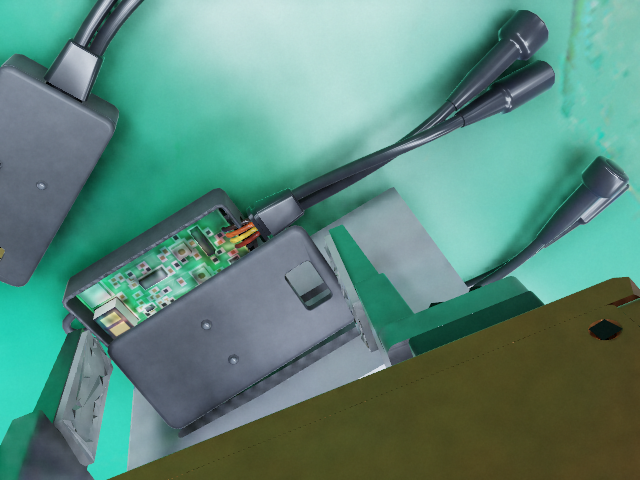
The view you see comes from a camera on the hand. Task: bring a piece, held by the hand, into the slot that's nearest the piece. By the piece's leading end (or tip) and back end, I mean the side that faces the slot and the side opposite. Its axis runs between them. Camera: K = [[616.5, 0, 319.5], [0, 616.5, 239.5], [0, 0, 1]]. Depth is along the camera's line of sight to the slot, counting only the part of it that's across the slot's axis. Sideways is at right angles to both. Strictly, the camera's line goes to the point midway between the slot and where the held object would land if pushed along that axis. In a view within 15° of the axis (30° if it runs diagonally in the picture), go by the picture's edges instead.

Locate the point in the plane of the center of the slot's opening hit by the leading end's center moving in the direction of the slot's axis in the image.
x=272, y=380
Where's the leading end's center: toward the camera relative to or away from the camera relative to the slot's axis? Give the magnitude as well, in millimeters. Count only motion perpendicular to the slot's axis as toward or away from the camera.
0.5 mm away
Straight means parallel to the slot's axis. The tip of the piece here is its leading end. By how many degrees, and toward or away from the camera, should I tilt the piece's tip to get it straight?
13 degrees, away from the camera.
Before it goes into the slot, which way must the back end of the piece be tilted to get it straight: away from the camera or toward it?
The back end must be tilted 13° toward the camera.
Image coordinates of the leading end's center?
x=267, y=375
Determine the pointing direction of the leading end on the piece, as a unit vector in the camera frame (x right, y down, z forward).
[0.53, 0.79, 0.30]
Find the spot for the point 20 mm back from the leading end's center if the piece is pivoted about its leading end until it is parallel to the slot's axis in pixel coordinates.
x=231, y=333
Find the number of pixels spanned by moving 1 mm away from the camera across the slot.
2.1
